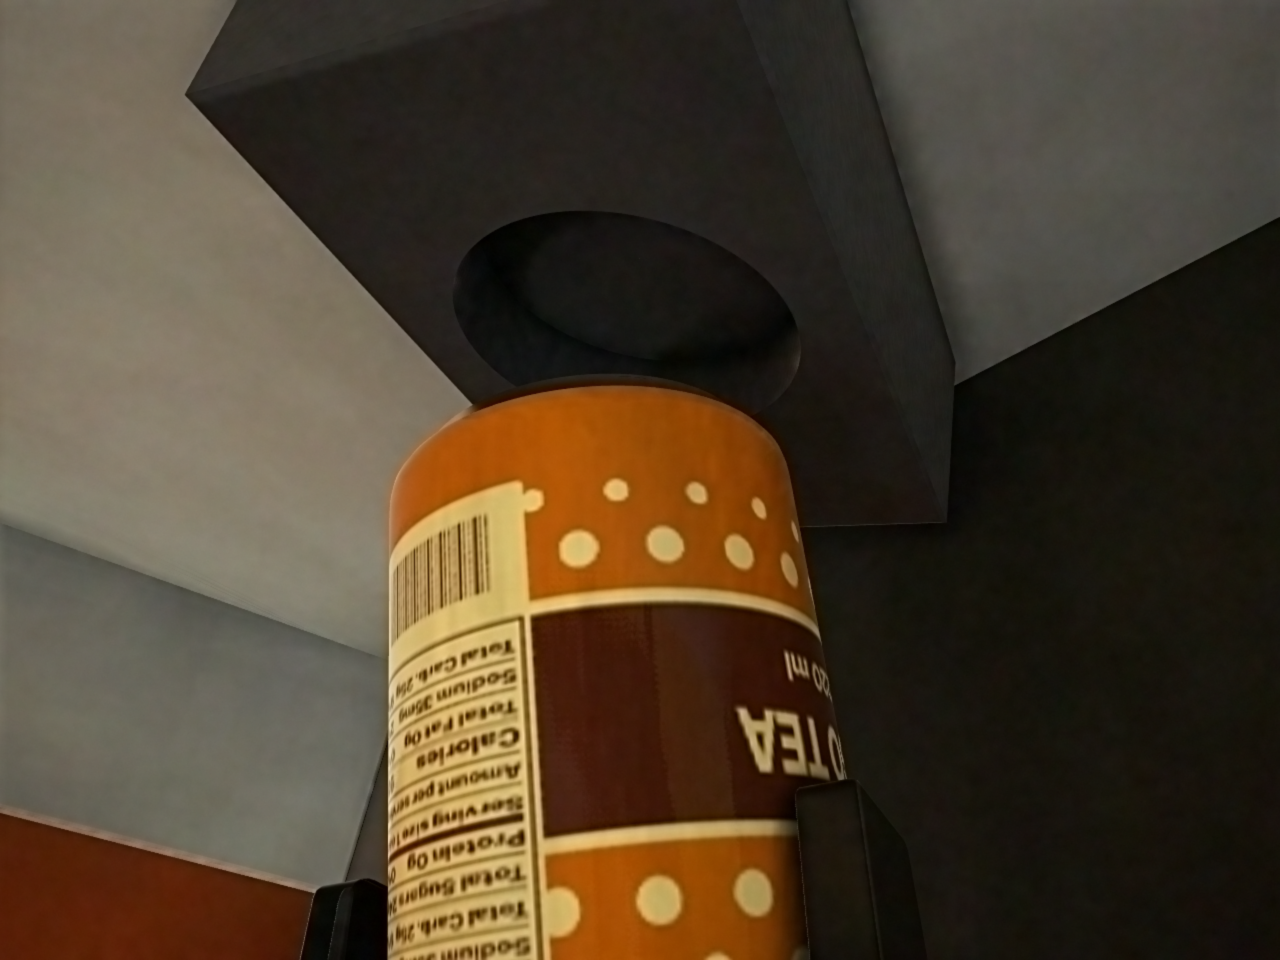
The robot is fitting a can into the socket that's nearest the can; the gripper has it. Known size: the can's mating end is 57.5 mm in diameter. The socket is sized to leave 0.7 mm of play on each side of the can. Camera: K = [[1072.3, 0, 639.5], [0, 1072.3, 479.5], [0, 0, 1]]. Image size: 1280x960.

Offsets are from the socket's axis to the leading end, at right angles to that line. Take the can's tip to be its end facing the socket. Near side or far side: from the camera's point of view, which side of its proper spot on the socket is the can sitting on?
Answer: Near side
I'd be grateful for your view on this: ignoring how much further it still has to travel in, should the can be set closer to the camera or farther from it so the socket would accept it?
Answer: farther
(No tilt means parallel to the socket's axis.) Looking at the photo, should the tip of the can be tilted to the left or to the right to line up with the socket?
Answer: To the right.
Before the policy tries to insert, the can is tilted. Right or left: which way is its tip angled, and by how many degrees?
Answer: Left, 17 degrees
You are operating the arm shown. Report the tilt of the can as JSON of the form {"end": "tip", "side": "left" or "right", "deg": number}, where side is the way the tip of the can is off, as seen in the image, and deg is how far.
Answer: {"end": "tip", "side": "left", "deg": 17}
